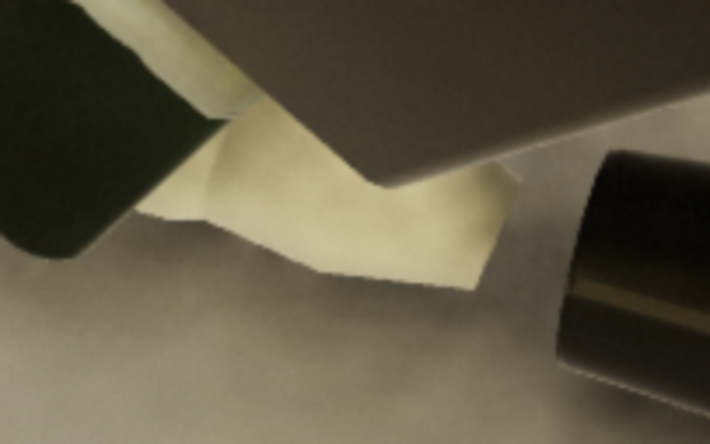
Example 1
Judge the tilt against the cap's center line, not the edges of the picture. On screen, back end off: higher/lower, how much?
Higher, 11°
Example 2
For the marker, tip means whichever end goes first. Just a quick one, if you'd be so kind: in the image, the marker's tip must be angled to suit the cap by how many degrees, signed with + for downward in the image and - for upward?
-11°
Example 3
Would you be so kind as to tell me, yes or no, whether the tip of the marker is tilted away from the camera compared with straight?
Yes
